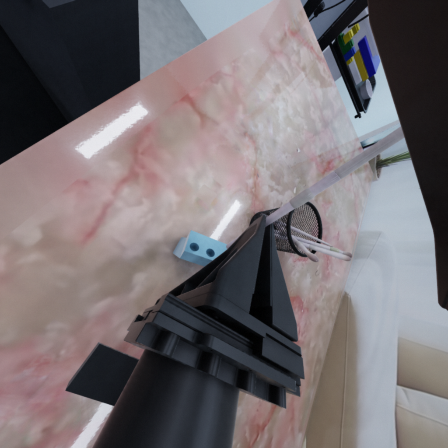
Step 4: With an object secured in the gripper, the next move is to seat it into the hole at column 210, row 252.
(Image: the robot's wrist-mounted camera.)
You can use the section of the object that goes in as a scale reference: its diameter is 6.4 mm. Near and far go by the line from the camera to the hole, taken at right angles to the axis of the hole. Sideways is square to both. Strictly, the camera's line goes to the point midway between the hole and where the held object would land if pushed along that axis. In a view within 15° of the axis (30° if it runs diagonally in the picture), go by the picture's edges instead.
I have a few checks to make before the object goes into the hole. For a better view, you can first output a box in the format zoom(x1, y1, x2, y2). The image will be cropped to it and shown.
zoom(170, 210, 270, 310)
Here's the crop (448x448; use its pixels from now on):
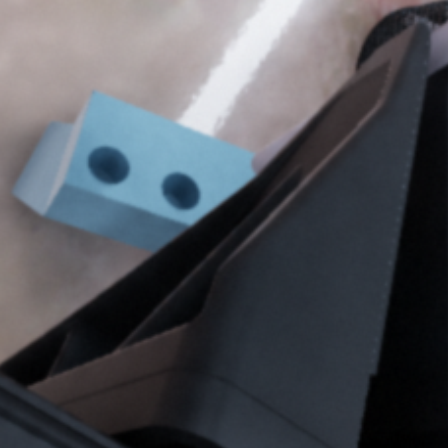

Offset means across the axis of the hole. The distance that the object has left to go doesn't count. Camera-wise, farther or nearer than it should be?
Nearer

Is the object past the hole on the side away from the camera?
No

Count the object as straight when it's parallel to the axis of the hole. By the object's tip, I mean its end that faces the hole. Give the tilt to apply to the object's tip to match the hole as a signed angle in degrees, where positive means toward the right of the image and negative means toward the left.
+9°

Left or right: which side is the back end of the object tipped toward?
Right

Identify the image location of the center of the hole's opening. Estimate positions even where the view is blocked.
(181, 190)

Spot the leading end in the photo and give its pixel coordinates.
(256, 169)

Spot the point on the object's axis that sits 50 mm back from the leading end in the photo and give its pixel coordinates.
(416, 63)

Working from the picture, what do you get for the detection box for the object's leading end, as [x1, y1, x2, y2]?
[247, 159, 264, 179]

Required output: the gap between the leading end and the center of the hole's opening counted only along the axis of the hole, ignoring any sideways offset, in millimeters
27.7 mm

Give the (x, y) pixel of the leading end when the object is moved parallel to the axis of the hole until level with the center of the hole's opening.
(205, 221)

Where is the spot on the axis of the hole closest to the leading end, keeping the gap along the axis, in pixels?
(228, 136)

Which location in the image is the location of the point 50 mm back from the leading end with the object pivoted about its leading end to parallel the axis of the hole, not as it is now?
(383, 37)
